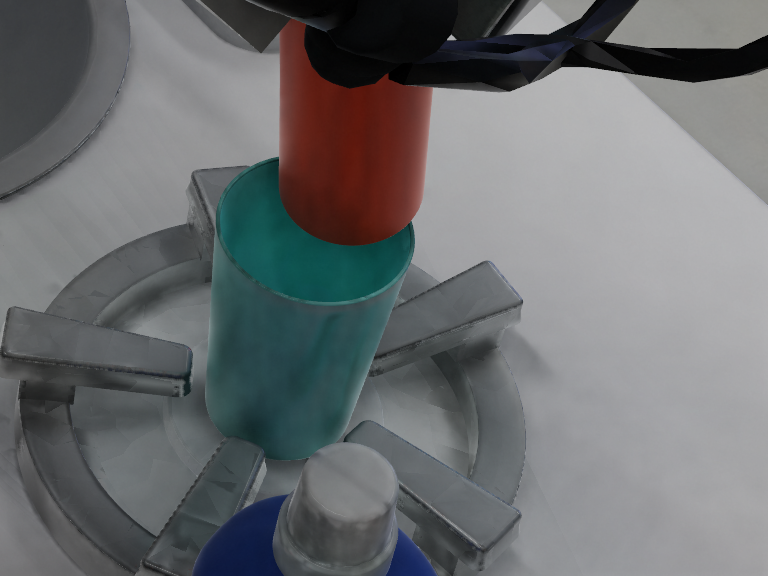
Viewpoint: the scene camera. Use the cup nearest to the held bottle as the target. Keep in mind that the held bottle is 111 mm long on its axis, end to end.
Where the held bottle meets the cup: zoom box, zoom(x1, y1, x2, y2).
zoom(180, 0, 600, 420)
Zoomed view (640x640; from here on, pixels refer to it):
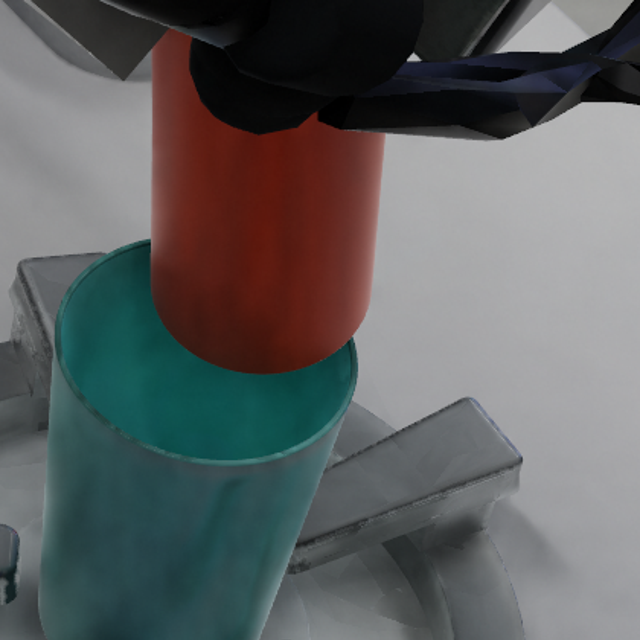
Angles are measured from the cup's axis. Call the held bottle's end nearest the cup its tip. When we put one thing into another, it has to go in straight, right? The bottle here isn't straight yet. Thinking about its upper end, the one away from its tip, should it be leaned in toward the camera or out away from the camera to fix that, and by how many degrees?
Out away from the camera, 9.0 degrees.
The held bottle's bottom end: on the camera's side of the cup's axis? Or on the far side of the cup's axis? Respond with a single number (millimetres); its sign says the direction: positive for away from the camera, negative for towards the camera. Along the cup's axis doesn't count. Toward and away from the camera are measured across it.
+11.0
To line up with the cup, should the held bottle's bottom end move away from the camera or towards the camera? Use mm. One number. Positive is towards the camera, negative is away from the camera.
+11.0
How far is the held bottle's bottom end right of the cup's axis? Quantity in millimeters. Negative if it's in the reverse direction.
+6.0
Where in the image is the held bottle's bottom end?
(261, 283)
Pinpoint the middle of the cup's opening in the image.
(207, 347)
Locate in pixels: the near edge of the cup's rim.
(182, 455)
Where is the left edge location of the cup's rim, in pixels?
(63, 314)
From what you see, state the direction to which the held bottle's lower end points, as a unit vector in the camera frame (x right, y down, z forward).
[-0.03, 0.55, 0.83]
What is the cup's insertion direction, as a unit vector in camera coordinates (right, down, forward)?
[-0.17, 0.65, 0.74]
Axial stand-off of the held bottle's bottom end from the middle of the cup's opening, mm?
5.1 mm
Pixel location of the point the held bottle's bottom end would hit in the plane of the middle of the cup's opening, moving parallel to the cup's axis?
(256, 305)
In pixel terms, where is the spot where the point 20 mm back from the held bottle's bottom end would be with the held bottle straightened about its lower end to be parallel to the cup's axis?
(282, 193)
